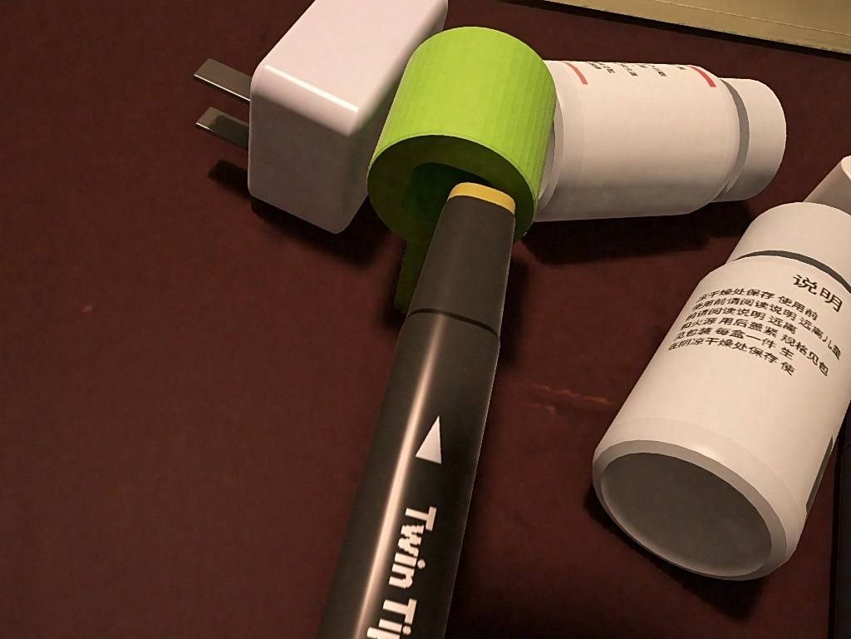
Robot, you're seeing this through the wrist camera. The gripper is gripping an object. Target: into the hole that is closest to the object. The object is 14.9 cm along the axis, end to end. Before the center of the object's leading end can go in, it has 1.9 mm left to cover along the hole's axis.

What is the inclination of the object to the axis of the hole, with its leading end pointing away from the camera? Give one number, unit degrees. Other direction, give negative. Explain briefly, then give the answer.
Leading end at (480, 204)
50 mm back along its center line: (411, 498)
If it were straight, that would be at (411, 484)
The difference has a component of 15.7 px away from the camera
At about 2.95 px/mm, that's 15.7 / 2.95 = 5.3 mm
Its rear end leans asin(5.3 / 50) = 6° that way, so its leading end points towards the camera
Answer: -6
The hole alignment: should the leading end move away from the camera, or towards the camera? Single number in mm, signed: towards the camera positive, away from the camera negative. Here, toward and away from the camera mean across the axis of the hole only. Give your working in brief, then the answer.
Leading end at (480, 204), hole at (449, 201)
Gap along the axis ≈ 1.9 mm
Pushed straight in, it lands at (482, 196)
Its miss has a component of 13.5 px towards the camera
Scale that way ≈ 4.18 px/mm
Offset = 13.5 / 4.18 = 3.2 mm
Answer: -3.2
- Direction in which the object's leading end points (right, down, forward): [0.22, -0.85, 0.47]
